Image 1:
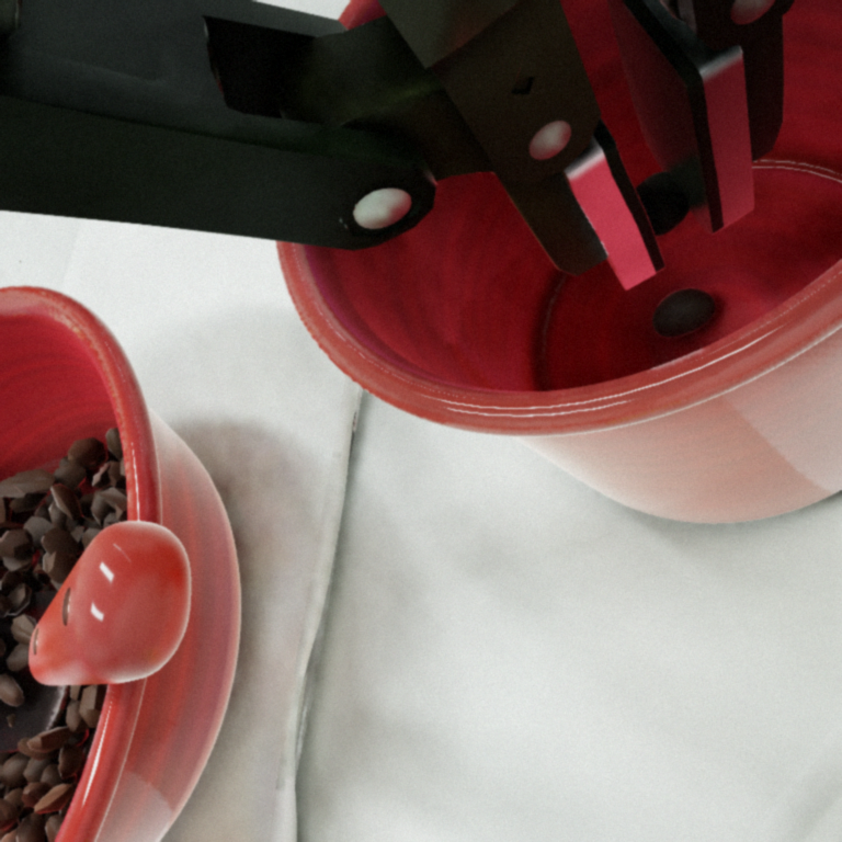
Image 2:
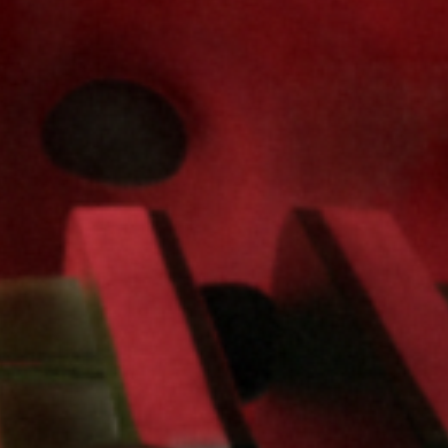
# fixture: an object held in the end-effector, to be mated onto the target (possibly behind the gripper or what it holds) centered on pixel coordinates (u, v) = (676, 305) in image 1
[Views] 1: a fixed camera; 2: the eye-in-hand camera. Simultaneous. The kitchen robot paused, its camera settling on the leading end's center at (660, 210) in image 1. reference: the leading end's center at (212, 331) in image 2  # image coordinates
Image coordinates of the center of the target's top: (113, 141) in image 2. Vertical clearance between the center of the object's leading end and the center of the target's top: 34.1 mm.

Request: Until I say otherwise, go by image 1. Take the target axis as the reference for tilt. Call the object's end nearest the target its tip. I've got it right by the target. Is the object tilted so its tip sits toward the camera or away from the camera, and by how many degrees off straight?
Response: Tip away from the camera, 5°
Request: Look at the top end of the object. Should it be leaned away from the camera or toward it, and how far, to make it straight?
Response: Away from the camera, 5 degrees
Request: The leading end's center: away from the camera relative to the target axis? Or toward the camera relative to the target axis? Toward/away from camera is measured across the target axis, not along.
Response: toward
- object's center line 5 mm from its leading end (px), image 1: (652, 195)
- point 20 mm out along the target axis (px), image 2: (128, 220)
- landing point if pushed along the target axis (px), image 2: (174, 180)
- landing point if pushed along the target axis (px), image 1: (708, 302)
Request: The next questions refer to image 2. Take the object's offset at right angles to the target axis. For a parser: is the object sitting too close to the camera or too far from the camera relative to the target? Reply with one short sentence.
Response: It is too far from the camera.
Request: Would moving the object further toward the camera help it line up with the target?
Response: Yes
